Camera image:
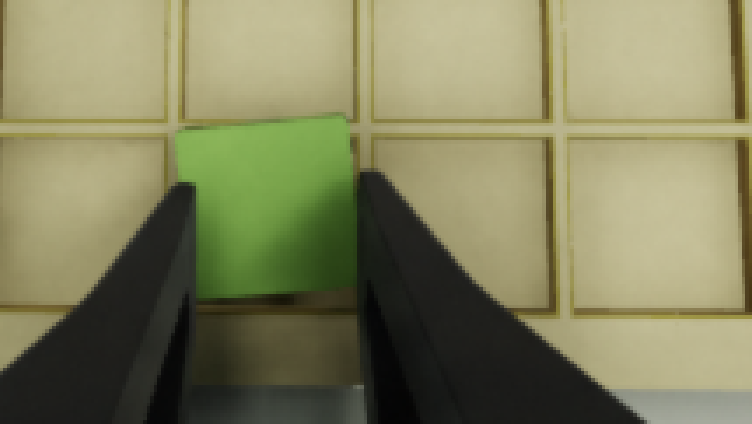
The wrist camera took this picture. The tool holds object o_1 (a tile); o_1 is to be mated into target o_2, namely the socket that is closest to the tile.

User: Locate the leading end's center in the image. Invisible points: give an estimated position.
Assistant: [270, 202]
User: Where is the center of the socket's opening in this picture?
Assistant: [268, 223]
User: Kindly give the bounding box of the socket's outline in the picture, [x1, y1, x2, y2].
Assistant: [179, 137, 357, 312]
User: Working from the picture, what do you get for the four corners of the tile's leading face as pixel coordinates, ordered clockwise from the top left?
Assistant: [177, 126], [347, 110], [363, 278], [196, 291]
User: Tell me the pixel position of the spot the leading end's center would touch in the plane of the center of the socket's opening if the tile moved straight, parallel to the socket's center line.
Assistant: [271, 200]
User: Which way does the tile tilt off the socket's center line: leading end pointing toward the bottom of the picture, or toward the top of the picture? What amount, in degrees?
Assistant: Can't tell exactly from this view: somewhere between 20° up and 11° down. I'd look again from closer, or from another side.
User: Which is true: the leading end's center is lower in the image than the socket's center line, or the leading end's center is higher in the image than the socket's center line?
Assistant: Higher
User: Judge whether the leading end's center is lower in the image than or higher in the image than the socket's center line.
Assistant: Higher
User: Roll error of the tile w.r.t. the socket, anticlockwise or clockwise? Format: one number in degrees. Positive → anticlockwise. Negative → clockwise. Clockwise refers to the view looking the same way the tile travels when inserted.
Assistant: 5
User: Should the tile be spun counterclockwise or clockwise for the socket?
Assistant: Clockwise
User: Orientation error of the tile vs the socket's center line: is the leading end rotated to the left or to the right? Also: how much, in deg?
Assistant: Can't tell exactly from this view: probably between 24° left and 8° right. I'd look again from closer, or from another side.
